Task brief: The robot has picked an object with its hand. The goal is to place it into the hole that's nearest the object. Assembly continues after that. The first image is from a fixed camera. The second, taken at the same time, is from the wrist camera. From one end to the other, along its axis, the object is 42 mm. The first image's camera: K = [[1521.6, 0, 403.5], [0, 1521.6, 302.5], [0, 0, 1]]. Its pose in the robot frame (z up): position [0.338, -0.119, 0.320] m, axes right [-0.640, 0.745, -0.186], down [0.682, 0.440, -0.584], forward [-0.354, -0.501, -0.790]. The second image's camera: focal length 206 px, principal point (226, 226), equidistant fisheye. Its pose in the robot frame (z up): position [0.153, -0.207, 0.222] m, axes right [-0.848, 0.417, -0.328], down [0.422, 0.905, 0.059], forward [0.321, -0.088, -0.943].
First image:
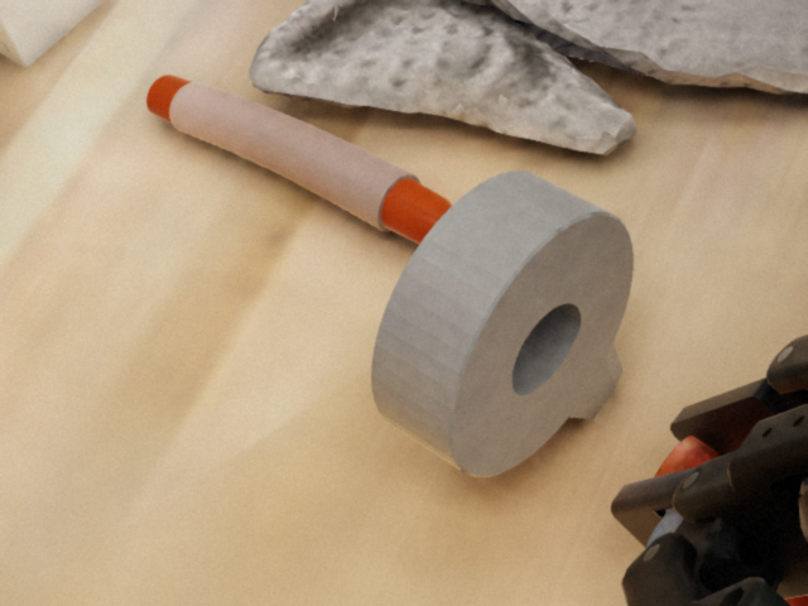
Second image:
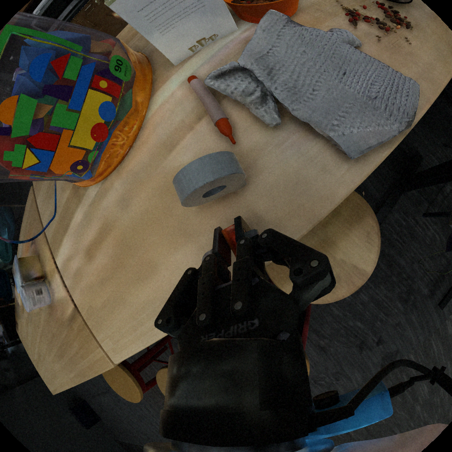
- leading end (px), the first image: (667, 470)
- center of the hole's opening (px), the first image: (547, 348)
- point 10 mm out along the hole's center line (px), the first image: (584, 369)
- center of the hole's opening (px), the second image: (214, 191)
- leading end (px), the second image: (230, 225)
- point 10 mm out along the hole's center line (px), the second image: (218, 201)
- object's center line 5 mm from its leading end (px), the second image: (232, 230)
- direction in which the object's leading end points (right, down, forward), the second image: [-0.47, -0.88, -0.03]
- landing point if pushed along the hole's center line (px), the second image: (215, 194)
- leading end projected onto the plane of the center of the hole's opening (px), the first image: (542, 395)

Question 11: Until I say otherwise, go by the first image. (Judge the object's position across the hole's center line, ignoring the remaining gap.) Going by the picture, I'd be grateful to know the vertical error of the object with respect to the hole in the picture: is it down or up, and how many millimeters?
Down, 9.5 mm

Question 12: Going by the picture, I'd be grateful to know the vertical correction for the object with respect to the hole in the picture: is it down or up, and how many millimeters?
Up, 9.5 mm

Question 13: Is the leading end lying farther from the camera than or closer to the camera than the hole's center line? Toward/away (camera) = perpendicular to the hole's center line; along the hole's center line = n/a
farther

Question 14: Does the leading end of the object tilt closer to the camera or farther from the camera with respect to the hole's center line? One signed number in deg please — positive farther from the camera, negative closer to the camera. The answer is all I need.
-7

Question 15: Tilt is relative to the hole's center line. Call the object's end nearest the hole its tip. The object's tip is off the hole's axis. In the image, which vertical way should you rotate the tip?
Down

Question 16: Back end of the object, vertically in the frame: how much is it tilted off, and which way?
2°, down

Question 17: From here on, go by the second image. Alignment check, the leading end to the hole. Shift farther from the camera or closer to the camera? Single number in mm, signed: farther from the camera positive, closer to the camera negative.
-14.1

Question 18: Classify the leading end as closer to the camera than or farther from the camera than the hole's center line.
farther
